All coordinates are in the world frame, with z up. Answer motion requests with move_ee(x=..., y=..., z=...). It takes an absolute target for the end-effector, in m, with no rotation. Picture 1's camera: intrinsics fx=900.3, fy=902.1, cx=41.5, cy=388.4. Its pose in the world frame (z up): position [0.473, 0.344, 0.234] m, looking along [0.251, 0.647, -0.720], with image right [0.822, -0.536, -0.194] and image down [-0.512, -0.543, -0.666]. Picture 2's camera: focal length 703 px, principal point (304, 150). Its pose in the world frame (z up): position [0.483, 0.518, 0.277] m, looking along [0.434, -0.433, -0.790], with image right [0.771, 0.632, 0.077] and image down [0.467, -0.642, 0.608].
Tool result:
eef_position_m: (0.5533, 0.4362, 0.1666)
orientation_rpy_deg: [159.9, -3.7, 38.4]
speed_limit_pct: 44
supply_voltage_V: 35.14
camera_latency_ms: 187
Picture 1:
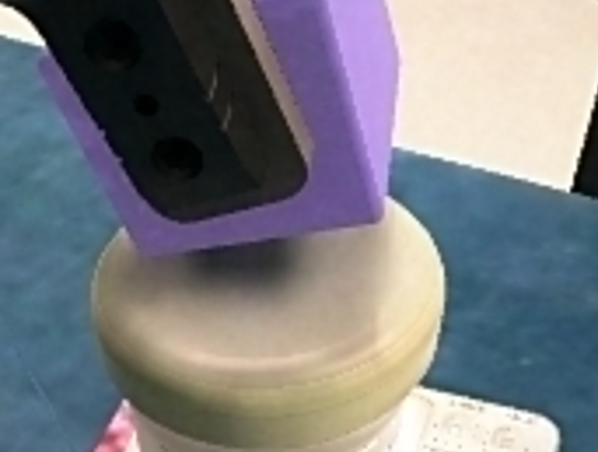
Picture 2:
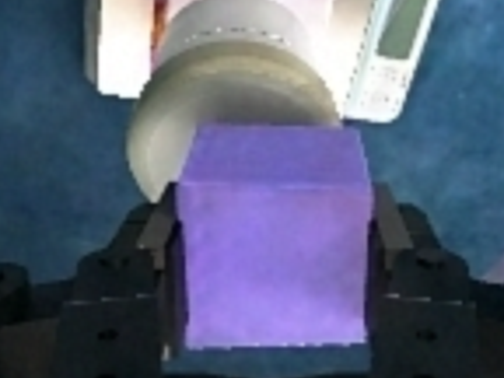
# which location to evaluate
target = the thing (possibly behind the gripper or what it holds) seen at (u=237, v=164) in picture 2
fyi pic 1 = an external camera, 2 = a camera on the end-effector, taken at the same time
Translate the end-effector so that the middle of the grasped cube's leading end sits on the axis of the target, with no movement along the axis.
move_ee(x=0.5451, y=0.4304, z=0.1666)
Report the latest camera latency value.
187 ms
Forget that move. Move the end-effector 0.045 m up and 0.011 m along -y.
move_ee(x=0.5533, y=0.4252, z=0.2116)
